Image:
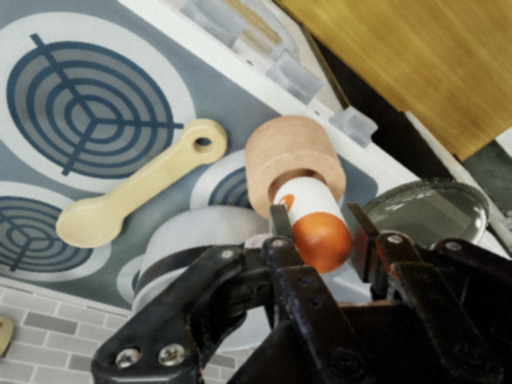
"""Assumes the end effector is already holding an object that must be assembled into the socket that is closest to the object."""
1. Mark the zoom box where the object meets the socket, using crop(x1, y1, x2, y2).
crop(190, 110, 390, 310)
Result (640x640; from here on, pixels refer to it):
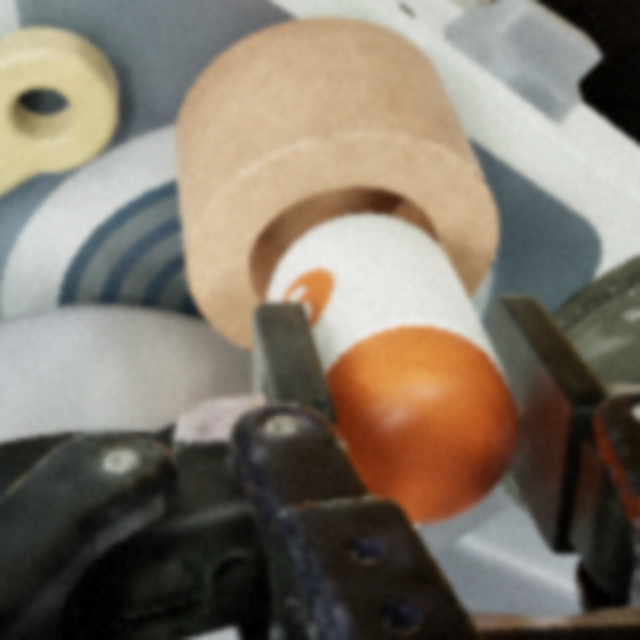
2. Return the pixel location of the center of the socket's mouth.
(343, 261)
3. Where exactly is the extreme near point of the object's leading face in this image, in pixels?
(336, 215)
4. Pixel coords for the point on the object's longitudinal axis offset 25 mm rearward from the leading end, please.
(384, 357)
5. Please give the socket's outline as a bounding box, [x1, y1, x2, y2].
[248, 186, 438, 327]
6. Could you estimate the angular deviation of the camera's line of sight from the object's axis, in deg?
23
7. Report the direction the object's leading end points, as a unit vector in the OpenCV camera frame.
[-0.03, -0.33, 0.94]
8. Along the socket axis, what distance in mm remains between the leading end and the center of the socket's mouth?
8 mm
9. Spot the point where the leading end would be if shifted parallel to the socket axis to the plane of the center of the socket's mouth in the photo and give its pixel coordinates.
(352, 271)
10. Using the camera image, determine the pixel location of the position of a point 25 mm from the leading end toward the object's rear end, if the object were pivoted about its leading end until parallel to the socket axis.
(388, 407)
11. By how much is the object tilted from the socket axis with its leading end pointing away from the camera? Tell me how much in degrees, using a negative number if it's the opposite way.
24
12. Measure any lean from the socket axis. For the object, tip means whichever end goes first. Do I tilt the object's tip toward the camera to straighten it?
Yes.
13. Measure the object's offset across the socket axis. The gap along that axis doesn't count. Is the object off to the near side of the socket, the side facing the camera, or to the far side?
far
